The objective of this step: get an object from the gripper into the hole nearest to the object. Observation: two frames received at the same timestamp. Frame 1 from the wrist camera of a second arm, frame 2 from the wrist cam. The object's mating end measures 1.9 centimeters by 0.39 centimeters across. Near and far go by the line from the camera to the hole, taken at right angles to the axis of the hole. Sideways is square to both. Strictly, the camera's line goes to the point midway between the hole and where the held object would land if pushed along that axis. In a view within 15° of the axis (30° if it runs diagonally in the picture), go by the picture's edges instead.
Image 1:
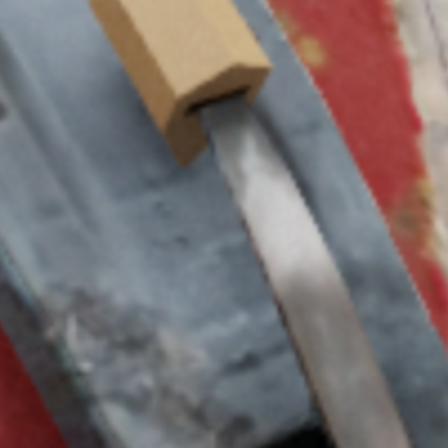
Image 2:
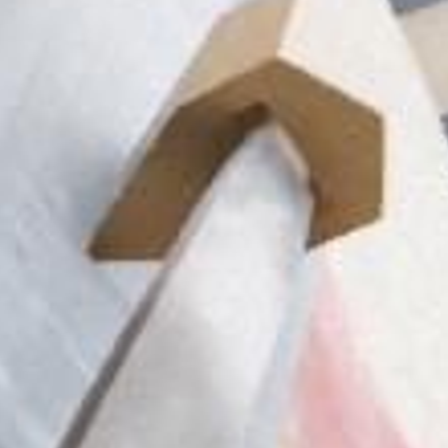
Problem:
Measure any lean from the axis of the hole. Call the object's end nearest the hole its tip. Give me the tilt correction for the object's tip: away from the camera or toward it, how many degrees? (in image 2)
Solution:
Away from the camera, 4°

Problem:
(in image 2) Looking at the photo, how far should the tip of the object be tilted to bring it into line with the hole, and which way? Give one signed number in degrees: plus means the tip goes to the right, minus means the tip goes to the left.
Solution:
-5°

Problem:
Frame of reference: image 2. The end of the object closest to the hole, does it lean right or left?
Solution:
It leans right.

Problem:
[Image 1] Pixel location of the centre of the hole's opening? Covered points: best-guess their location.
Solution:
(217, 100)

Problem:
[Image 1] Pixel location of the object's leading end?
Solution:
(220, 102)

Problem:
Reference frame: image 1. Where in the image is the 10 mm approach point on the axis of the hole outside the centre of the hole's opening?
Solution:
(234, 130)

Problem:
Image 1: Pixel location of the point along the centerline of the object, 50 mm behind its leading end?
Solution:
(296, 266)

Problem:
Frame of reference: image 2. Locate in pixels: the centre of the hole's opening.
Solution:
(281, 162)

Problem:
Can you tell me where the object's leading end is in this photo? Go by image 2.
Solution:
(284, 165)

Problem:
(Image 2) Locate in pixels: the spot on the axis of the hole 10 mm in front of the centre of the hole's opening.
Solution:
(274, 189)

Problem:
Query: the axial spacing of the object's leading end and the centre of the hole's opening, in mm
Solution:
0.9 mm

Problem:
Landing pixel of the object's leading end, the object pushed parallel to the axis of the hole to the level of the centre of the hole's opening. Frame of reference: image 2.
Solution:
(285, 162)

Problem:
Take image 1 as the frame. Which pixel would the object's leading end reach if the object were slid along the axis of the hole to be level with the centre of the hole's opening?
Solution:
(218, 99)
